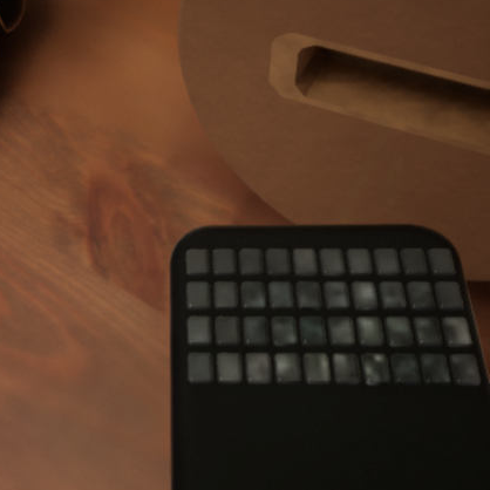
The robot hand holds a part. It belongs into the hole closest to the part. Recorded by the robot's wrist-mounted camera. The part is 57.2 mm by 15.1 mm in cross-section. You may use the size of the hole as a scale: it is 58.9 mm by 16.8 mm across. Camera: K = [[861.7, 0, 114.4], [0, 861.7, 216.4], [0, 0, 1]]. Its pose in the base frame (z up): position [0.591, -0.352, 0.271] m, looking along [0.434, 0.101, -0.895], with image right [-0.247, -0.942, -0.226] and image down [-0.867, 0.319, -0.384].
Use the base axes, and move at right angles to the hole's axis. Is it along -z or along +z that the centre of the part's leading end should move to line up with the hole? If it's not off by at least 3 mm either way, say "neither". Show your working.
Move right ≈ 7.6 mm, along [-0.68, -0.71, -0.16]
Move farther from the camera ≈ -0.1 mm, along [-0.15, 0.35, -0.92]
z: 7.6 × -0.16 + -0.1 × -0.92 = -1.1 mm
=> neither
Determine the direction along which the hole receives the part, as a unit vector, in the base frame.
[0.71, -0.61, -0.35]
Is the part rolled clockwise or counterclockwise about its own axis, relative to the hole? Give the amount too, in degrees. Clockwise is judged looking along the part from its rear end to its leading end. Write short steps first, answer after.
Across its leading end, its midline runs from x=188, y=237 to x=427, y=237
Matched to the hole, that would run from x=188, y=240 to x=428, y=234
So it's rolled about 2° clockwise
=> 2° clockwise
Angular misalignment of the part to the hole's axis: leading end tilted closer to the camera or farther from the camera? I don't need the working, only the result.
closer
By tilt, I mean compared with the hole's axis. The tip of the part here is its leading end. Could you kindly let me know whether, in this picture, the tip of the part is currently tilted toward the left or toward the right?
The tip is tilted toward the left.
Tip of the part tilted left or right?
Left
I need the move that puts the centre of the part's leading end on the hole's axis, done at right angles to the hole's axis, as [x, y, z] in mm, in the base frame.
[-5.2, -5.4, -1.1]
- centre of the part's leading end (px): x=307, y=237
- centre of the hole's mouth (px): x=413, y=99
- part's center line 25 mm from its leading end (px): x=319, y=345
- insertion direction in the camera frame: [0.48, -0.68, 0.56]
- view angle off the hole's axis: 40°
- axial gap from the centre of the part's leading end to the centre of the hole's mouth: 52.7 mm
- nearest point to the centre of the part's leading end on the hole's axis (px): x=341, y=253
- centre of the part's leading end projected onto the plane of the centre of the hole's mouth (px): x=383, y=87
